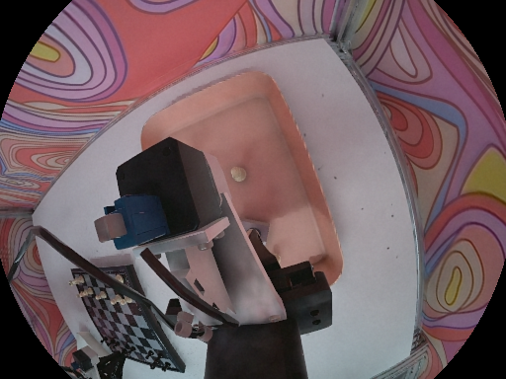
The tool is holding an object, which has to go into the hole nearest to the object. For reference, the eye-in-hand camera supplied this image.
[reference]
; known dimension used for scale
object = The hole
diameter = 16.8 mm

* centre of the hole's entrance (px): [253, 234]
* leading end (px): [252, 235]
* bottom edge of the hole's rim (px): [253, 242]
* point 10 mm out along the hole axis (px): [252, 236]
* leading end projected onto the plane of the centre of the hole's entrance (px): [253, 234]
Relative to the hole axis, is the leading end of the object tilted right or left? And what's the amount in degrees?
Unclear from this view: somewhere between 34° left and 41° right. I'd look again from closer, or from another side.
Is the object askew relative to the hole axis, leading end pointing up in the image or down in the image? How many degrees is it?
Hard to tell from this view: probably between 15° up and 60° down. I'd look again from closer, or from another side.
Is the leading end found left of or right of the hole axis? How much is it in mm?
0.5 mm left
